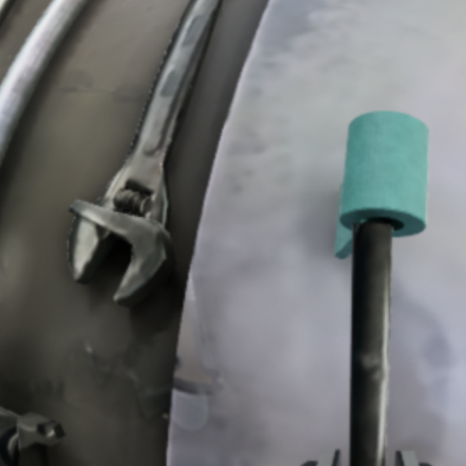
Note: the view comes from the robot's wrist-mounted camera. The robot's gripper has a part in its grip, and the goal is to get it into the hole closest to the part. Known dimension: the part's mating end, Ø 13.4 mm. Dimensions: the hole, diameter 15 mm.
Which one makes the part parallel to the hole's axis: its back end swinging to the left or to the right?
left
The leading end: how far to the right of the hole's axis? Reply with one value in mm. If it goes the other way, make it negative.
-3.5
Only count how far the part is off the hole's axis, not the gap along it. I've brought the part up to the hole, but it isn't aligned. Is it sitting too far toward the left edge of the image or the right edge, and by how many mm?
The left edge, 3.5 mm
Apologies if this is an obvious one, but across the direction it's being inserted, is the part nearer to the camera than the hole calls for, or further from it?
nearer
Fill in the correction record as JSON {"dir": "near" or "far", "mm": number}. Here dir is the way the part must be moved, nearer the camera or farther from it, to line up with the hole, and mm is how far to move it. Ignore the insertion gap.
{"dir": "far", "mm": 3.7}
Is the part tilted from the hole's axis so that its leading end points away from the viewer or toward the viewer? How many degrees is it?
10 degrees toward
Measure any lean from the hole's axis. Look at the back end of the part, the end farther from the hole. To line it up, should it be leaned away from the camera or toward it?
Toward it
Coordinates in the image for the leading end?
(372, 224)
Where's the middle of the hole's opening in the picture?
(382, 224)
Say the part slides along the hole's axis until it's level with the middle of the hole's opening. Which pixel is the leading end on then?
(372, 220)
